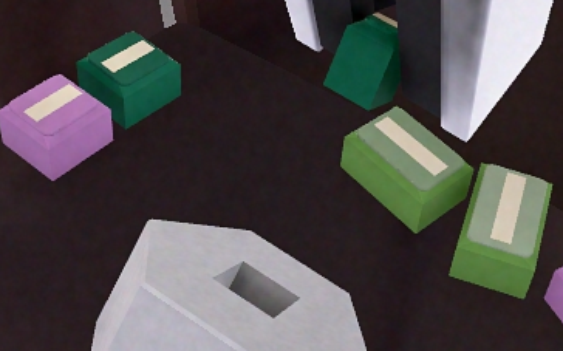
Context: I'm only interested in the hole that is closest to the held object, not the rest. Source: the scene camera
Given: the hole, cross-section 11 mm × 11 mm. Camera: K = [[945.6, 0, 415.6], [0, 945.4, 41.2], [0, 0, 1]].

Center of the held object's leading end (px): (357, 93)
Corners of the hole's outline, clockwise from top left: (212, 278), (243, 261), (300, 298), (273, 318)
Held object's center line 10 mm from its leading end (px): (383, 31)
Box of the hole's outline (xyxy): [212, 261, 300, 318]
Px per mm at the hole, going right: 6.6
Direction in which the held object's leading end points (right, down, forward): [-0.38, 0.89, 0.27]
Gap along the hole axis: 34 mm
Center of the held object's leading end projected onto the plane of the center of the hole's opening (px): (253, 291)
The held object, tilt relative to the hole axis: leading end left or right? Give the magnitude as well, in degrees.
Right, 4.8°
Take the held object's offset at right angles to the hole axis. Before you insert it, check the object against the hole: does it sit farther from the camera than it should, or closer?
Closer
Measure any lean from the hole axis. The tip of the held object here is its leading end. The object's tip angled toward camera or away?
away
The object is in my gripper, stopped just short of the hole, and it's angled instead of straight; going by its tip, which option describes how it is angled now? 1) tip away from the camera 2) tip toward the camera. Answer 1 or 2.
1
